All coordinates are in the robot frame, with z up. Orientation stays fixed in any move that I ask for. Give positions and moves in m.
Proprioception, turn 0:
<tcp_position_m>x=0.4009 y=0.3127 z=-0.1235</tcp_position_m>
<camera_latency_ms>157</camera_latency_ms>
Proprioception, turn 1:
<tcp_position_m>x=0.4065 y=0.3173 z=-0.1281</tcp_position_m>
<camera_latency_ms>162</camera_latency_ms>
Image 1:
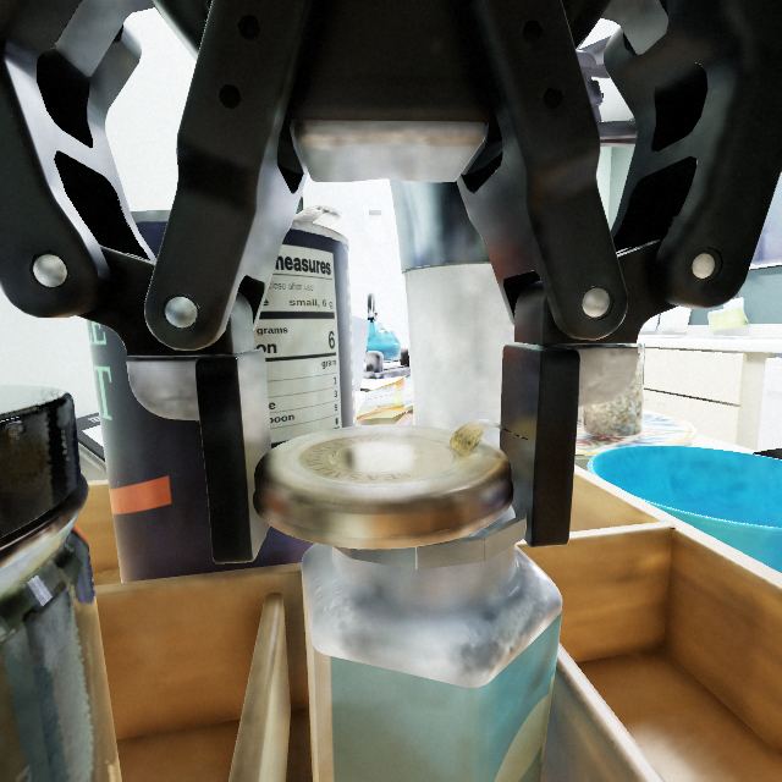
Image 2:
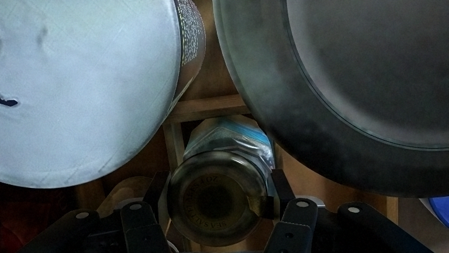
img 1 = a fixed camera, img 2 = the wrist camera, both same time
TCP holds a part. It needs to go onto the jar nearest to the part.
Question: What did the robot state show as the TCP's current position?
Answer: x=0.4065 y=0.3173 z=-0.1281
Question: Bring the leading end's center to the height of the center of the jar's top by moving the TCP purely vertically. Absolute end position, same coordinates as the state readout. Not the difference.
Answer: x=0.4065 y=0.3173 z=-0.1311
